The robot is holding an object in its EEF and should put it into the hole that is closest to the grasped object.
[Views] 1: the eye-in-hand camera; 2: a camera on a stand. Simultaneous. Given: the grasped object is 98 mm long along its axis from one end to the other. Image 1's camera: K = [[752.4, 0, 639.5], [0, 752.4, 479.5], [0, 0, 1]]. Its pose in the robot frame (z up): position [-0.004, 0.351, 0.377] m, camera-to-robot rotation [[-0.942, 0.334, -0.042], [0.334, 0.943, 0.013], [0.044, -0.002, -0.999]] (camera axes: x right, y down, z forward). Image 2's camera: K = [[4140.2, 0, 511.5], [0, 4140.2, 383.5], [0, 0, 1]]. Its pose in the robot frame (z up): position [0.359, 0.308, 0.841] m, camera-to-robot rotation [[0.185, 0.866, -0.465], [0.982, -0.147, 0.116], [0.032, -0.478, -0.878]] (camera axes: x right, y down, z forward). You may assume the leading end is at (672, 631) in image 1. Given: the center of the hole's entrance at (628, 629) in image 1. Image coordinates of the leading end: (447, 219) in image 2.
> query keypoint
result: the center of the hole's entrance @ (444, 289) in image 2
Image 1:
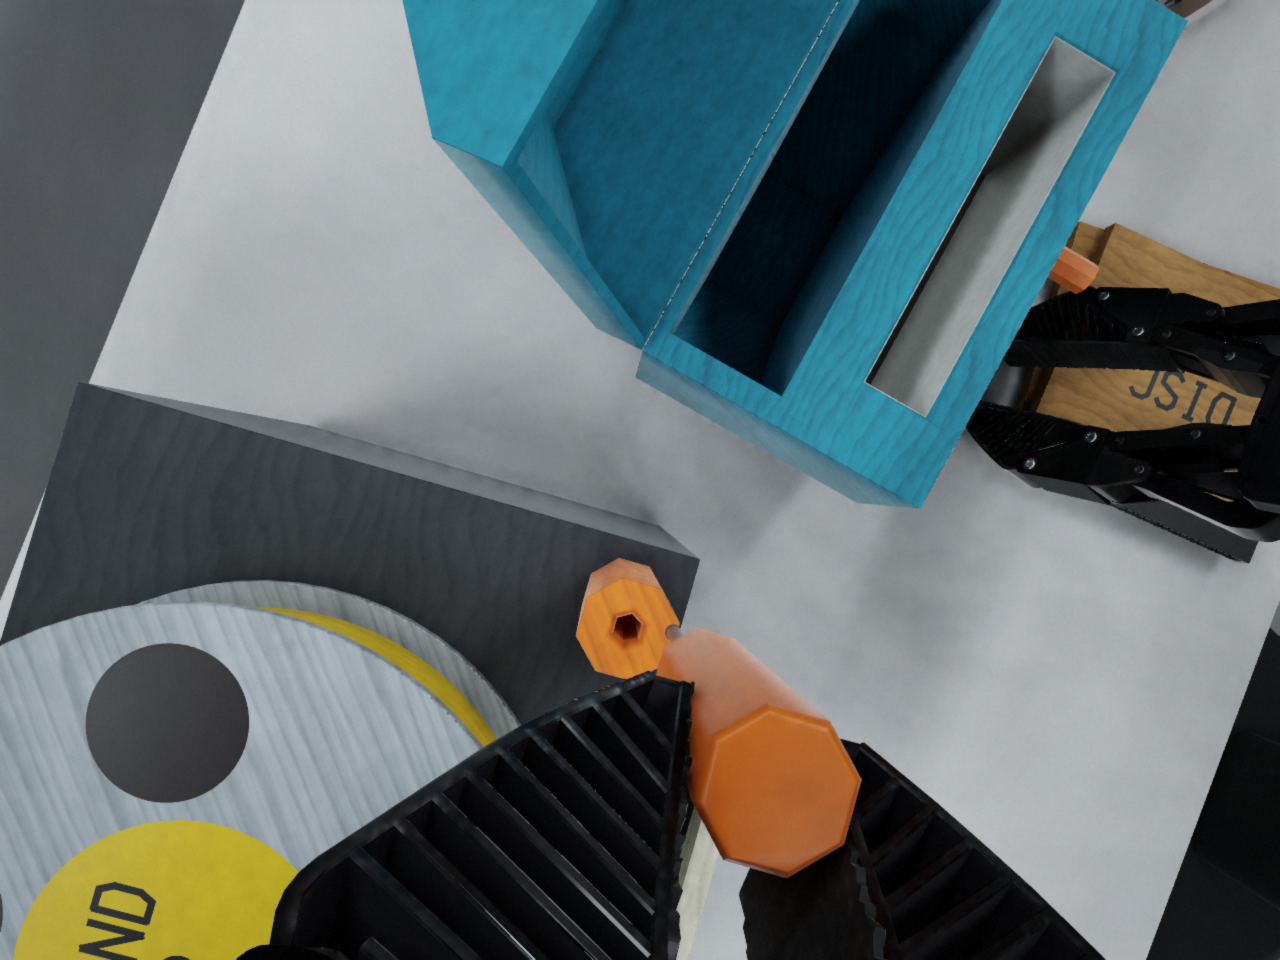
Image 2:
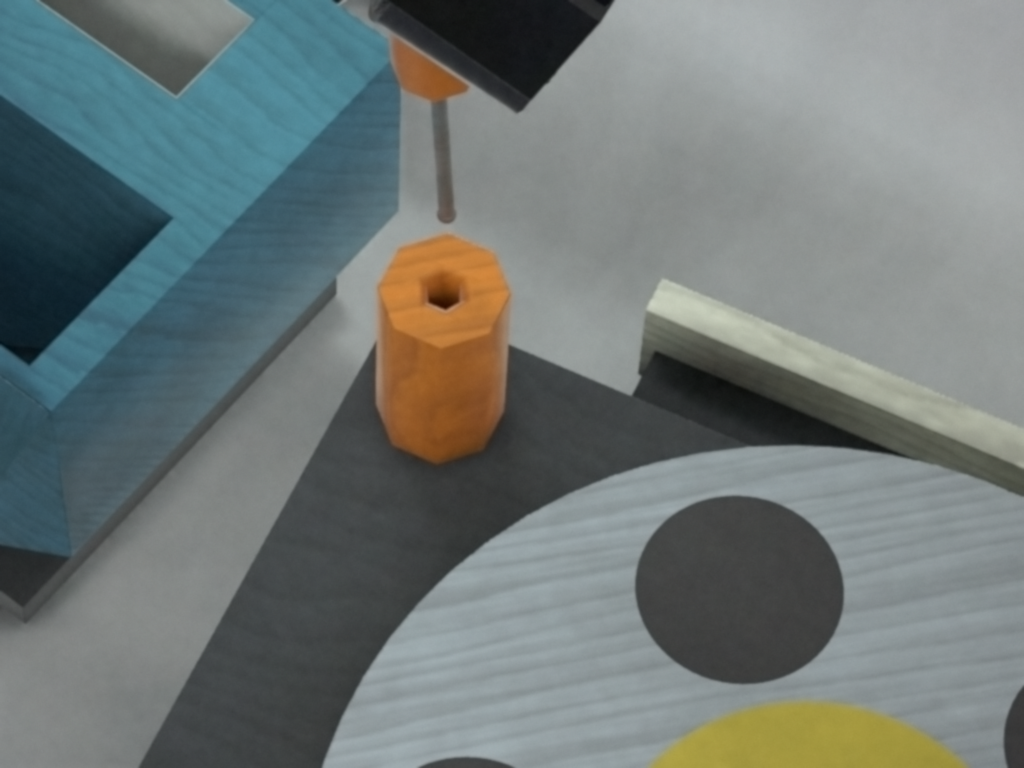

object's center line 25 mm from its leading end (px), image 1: (685, 651)
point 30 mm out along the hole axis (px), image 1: (632, 661)
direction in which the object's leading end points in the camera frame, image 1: [-0.05, 0.06, 1.00]
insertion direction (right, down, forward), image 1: [-0.04, 0.00, 1.00]
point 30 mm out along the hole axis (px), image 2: (447, 201)
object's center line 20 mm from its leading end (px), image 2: (442, 158)
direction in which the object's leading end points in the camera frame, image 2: [0.02, 0.49, 0.87]
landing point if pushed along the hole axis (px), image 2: (446, 243)
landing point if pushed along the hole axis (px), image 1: (669, 624)
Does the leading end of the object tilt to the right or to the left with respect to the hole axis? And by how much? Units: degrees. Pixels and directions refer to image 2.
right, 3°
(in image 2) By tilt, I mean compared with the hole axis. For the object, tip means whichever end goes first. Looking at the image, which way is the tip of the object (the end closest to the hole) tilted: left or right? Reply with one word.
right
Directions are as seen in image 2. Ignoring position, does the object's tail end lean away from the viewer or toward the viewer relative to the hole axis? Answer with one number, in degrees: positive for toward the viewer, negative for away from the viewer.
-1
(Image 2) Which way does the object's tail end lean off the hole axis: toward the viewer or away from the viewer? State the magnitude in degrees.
away, 1°
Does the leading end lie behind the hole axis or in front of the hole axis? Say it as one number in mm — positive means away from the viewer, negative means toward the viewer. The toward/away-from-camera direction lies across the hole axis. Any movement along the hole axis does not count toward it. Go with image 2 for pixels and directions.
9
